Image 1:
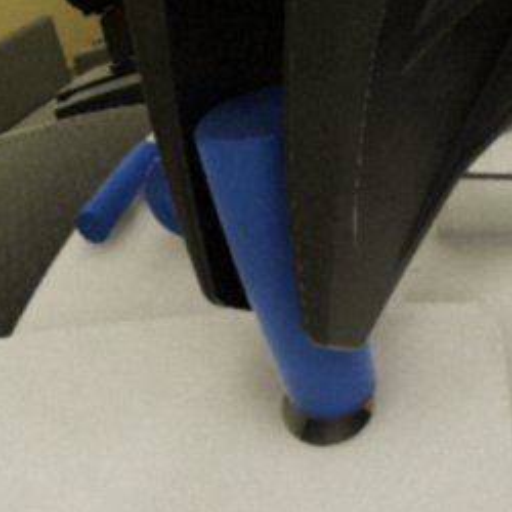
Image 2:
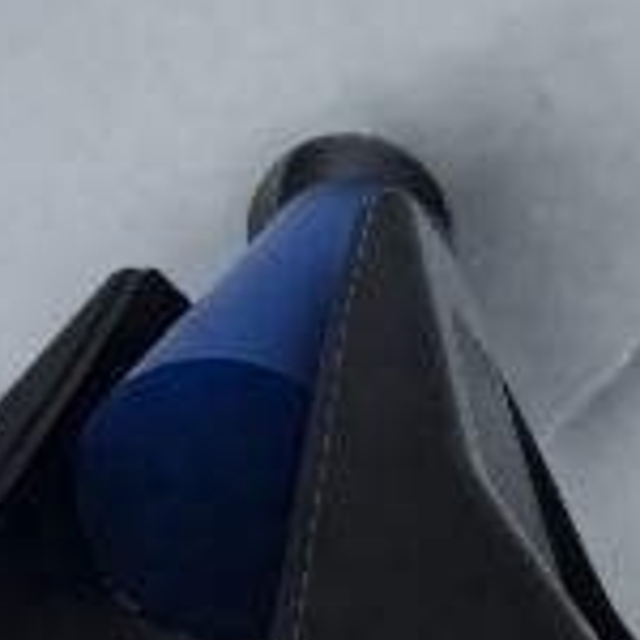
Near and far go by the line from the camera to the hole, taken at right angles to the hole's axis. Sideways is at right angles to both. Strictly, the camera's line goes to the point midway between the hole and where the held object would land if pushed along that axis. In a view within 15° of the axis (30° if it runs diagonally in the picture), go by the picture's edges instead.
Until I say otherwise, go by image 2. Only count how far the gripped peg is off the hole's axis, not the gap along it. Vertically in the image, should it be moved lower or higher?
Higher
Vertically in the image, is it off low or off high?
Low
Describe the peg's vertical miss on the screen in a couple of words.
Too far down
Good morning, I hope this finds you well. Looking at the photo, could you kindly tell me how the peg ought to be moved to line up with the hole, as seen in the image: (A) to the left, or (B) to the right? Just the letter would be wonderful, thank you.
A
